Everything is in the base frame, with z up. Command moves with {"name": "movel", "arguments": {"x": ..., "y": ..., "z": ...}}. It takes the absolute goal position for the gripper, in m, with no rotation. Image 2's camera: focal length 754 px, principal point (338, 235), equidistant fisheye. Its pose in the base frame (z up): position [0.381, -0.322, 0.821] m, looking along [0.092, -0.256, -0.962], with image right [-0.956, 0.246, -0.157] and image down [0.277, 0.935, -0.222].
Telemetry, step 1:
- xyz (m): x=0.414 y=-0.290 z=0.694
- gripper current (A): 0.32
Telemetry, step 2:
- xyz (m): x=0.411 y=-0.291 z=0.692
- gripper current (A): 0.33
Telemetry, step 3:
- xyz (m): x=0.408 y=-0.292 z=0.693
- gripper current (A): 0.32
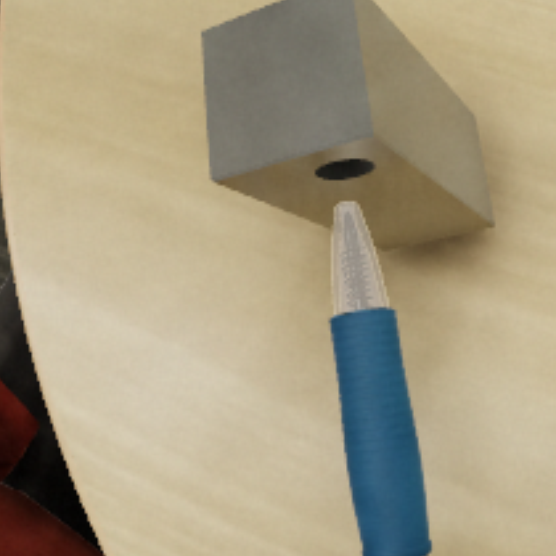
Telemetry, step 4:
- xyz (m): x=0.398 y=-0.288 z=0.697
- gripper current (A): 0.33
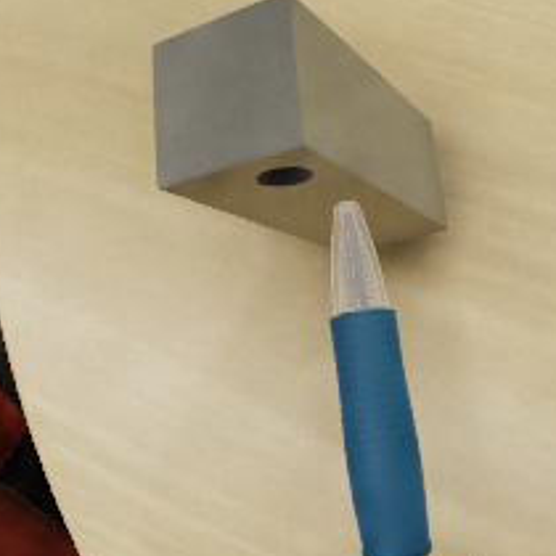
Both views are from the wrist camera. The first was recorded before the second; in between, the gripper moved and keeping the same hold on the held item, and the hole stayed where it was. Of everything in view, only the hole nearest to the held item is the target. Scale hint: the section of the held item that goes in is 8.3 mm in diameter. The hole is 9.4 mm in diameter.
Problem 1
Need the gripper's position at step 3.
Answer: x=0.408 y=-0.292 z=0.693
